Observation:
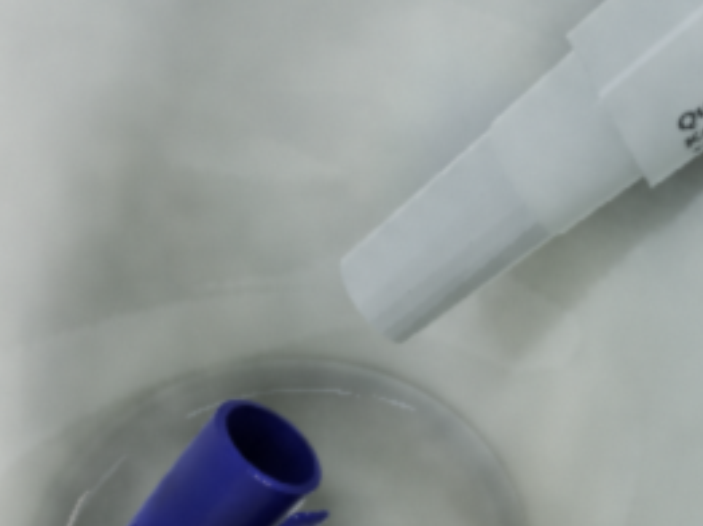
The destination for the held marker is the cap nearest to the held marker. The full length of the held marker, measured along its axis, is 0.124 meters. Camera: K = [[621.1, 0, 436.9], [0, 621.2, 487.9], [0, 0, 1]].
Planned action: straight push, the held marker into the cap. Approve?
No. Tilt the held marker's back end 9.3 degrees left and 8.3 degrees to the far side, pivoting on its leading end. Shift the held marker 2.1 mm right and 2.4 mm to the near side. Then guide it straight in.
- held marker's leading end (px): [377, 299]
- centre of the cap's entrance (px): [272, 444]
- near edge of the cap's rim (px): [253, 466]
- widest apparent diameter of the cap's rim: 106 px
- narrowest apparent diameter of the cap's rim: 54 px
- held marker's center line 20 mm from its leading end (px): [521, 185]
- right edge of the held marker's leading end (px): [409, 340]
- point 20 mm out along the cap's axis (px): [372, 333]
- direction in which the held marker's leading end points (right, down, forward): [-0.77, 0.43, 0.48]
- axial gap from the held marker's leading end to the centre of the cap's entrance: 22.7 mm
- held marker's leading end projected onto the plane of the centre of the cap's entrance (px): [265, 426]
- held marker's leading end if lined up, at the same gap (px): [387, 316]
